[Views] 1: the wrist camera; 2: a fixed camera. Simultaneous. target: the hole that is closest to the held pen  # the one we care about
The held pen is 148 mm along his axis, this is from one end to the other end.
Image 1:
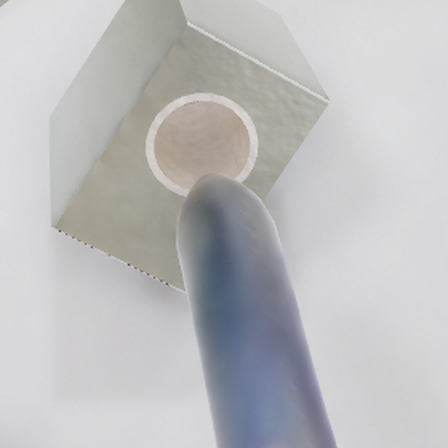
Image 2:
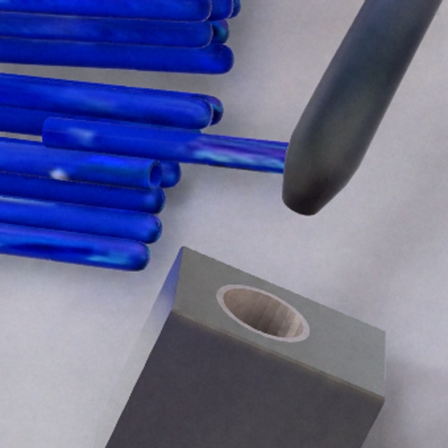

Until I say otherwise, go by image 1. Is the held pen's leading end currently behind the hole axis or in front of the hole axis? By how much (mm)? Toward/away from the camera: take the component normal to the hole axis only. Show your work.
Image 1: leading end at (214, 192), hole at (202, 146)
Image 2: leading end at (297, 208), hole at (263, 312)
Let g be the gap along the axis, d the offset away from image 1's camera, and s the offset to the right in image 1
s ≈ -0.2 mm
In image 1 it looks 6.4 mm out along the axis: 0.49 g + 0.87 d = 6.4
In image 2 it looks 19.0 mm out along the axis: 0.92 g + 0.32 d + 0.22 s = 19.0
Solving: g = 22.6 mm, d = -5.4 mm
=> in front, 5.4 mm
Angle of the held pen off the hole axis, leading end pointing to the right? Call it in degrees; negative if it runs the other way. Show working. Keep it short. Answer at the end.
Leading end at (214, 192)
30 mm back along its center line: (248, 328)
If it were straight, that would be at (255, 330)
The difference has a component of 5.6 px to the left
At about 8.82 px/mm, that's 5.6 / 8.82 = 0.6 mm
Its rear end leans asin(0.6 / 30) = 1° that way, so its leading end points to the right
=> 1
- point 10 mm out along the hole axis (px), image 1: (212, 178)
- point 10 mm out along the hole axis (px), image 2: (286, 266)
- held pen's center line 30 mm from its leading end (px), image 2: (370, 61)
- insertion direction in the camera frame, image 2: [-0.38, 0.83, 0.42]
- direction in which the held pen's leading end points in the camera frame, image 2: [-0.38, 0.81, 0.45]
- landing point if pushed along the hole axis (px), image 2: (245, 315)
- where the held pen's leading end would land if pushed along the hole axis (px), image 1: (192, 118)
